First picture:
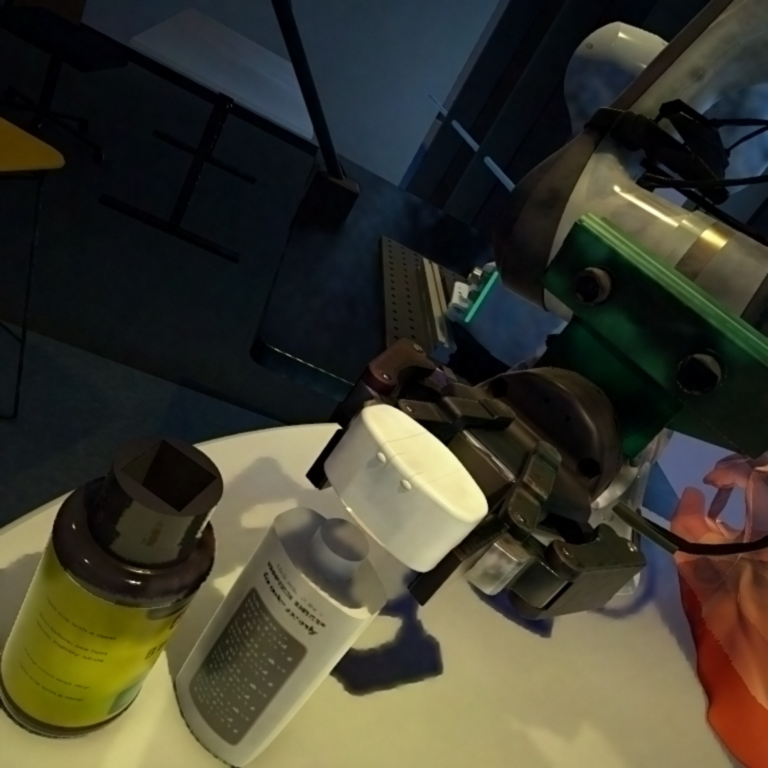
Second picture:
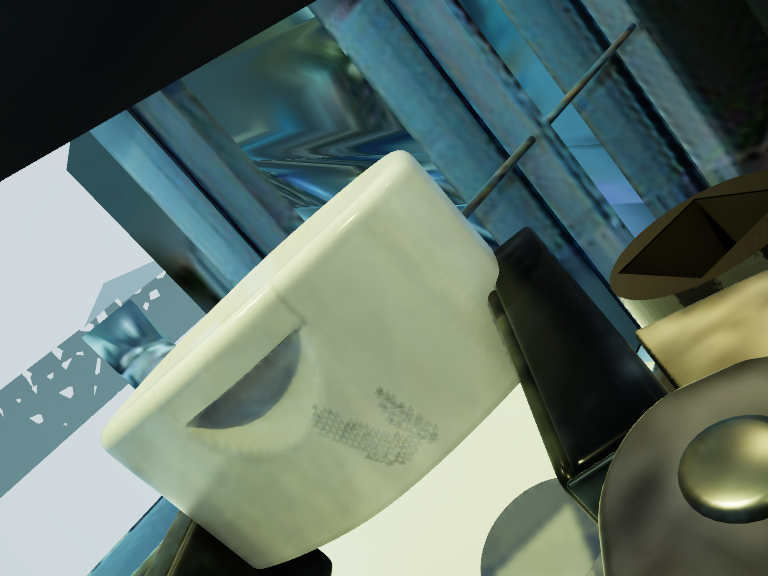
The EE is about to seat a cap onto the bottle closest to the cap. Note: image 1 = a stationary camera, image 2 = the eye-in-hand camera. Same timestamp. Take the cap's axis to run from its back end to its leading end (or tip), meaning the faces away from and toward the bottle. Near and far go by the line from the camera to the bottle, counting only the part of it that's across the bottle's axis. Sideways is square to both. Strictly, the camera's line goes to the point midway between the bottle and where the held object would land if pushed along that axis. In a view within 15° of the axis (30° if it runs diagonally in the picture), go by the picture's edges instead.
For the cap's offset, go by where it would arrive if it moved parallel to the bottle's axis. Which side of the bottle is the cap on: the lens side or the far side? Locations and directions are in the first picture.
the lens side
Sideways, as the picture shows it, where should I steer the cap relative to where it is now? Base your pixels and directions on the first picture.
Further left
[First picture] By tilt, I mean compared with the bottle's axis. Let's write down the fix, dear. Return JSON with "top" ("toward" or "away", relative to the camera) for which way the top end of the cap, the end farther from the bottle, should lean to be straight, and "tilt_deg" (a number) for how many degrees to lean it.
{"top": "toward", "tilt_deg": 4}
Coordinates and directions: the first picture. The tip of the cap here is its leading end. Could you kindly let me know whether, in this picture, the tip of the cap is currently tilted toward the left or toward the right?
The tip is tilted toward the left.
